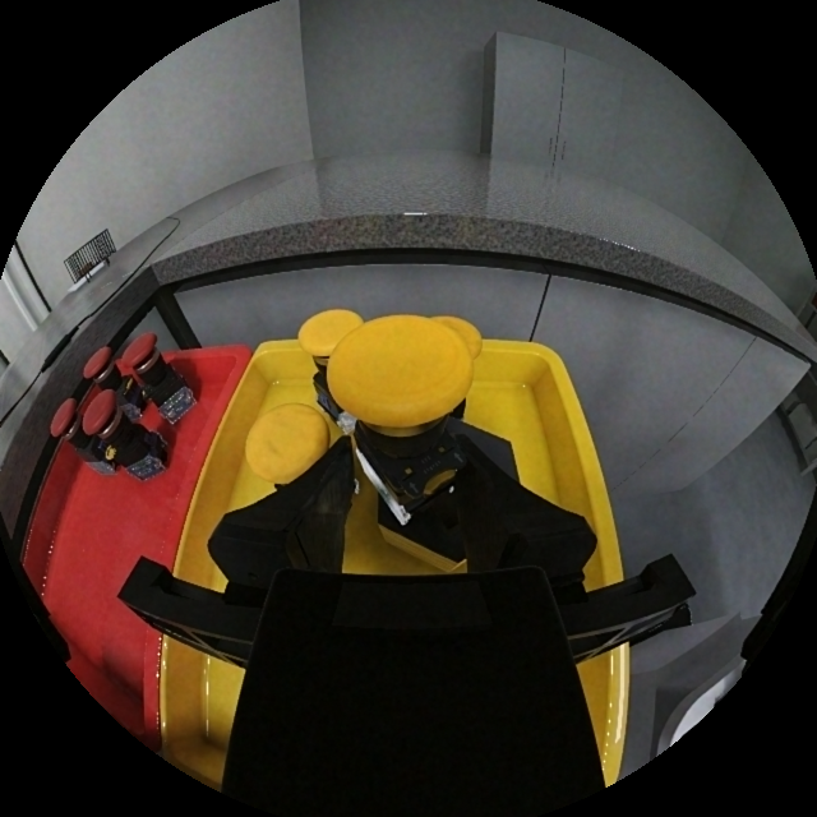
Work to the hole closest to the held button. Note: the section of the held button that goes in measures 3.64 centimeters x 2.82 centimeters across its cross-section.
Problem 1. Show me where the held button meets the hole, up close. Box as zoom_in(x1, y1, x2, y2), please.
zoom_in(240, 290, 550, 600)
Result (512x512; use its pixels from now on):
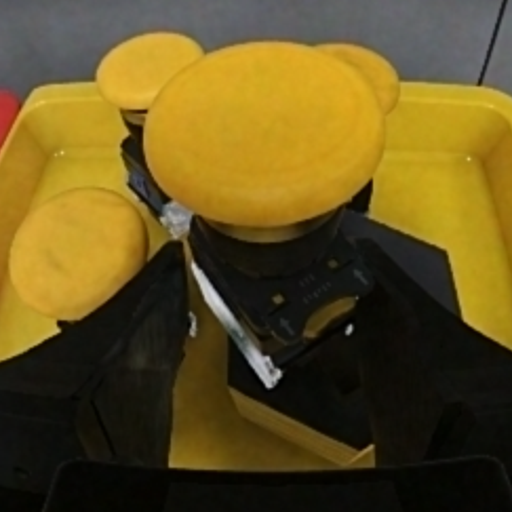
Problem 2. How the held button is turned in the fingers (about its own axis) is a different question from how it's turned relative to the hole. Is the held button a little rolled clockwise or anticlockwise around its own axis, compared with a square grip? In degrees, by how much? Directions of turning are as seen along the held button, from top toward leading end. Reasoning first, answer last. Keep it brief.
Across its leading end, its midline runs from [235, 342] to [319, 288]
Square in the fingers, that would run from [227, 315] to [330, 313]
So it's rolled about 34° anticlockwise
So: anticlockwise, 34°
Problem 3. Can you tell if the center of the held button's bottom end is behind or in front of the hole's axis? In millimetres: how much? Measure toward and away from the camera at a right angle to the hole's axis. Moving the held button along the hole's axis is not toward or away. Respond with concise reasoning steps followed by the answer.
Leading end at [278, 315], hole at [348, 314]
Gap along the axis ≈ 4.0 mm
Pushed straight in, it lands at [278, 320]
Its miss has a component of 14.7 px toward the viewer
Scale that way ≈ 3.26 px/mm
Offset = 14.7 / 3.26 = 4.5 mm
So: in front, 4.5 mm
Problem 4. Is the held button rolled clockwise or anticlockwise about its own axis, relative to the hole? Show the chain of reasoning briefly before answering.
Across its leading end, its midline runs from [235, 342] to [319, 288]
Matched to the hole, that would run from [233, 340] to [321, 290]
So it's rolled about 3° anticlockwise
So: anticlockwise
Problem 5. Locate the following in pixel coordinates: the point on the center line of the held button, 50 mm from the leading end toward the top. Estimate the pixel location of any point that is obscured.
[269, 203]
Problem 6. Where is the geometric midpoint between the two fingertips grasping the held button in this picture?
[275, 269]
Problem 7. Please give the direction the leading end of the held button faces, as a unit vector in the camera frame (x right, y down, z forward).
[0.03, 0.62, 0.79]
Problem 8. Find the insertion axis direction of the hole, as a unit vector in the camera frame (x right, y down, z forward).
[0.02, 0.61, 0.79]
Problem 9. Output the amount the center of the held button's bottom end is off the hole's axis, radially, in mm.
19.7 mm
